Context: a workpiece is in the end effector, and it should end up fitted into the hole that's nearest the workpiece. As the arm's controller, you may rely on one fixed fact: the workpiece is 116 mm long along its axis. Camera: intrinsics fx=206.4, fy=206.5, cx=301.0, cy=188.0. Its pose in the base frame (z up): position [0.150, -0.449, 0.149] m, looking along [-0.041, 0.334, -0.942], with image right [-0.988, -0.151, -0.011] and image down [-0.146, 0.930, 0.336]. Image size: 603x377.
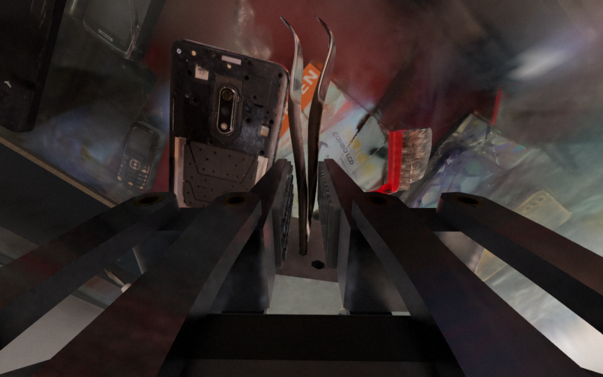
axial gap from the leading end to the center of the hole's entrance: 1.5 mm

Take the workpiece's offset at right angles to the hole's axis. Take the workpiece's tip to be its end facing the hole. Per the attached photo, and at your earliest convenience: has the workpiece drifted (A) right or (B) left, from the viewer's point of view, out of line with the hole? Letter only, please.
B

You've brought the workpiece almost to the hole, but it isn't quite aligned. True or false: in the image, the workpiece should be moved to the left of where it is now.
False

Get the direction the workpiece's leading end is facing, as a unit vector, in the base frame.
[-0.12, 0.99, 0.01]

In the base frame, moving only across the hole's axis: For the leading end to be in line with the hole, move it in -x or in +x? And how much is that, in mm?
-x, 9.0 mm
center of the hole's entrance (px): (318, 264)
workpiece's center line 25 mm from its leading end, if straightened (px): (309, 215)
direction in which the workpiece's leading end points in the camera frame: [-0.03, 0.94, 0.33]
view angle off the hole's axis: 52°

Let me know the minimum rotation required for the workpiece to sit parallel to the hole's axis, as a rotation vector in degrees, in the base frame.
[0, 0, -7]

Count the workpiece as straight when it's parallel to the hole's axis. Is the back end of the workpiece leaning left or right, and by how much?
Left, 7°
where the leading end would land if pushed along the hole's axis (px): (302, 255)

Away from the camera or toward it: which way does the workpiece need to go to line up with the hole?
toward

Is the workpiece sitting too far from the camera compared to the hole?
Yes
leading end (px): (302, 253)
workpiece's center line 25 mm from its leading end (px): (304, 215)
